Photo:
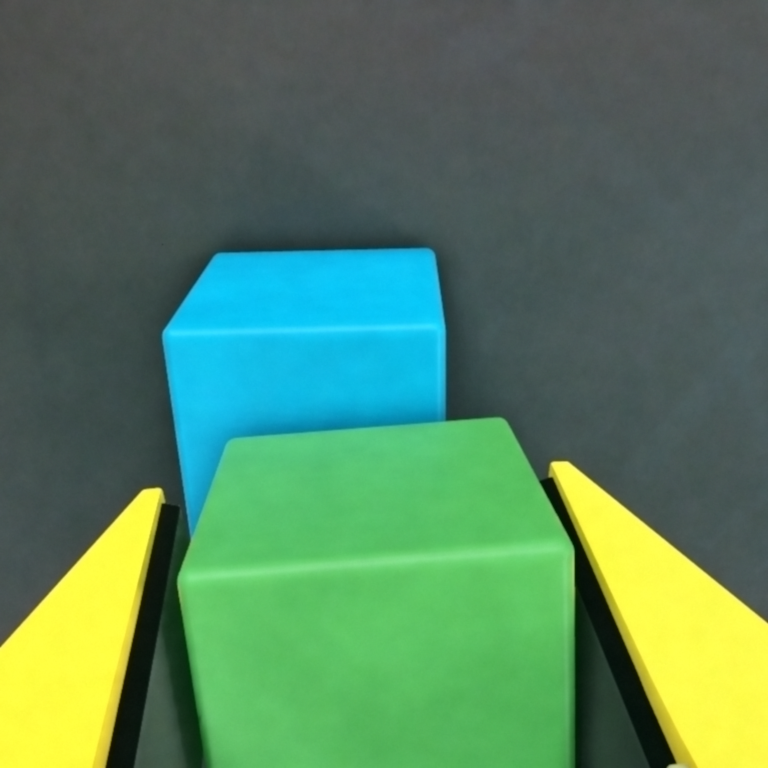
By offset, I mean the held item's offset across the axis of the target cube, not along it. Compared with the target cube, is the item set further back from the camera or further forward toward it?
Further back
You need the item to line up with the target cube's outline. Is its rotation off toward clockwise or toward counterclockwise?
It's off toward counterclockwise.
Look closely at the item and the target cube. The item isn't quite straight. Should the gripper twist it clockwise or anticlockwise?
clockwise
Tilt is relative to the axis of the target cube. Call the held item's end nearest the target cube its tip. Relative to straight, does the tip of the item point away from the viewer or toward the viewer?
away
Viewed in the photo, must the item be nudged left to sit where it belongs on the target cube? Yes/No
Yes
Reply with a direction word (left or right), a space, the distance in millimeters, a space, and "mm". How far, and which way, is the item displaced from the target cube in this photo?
right 8 mm
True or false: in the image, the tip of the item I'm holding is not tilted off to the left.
False
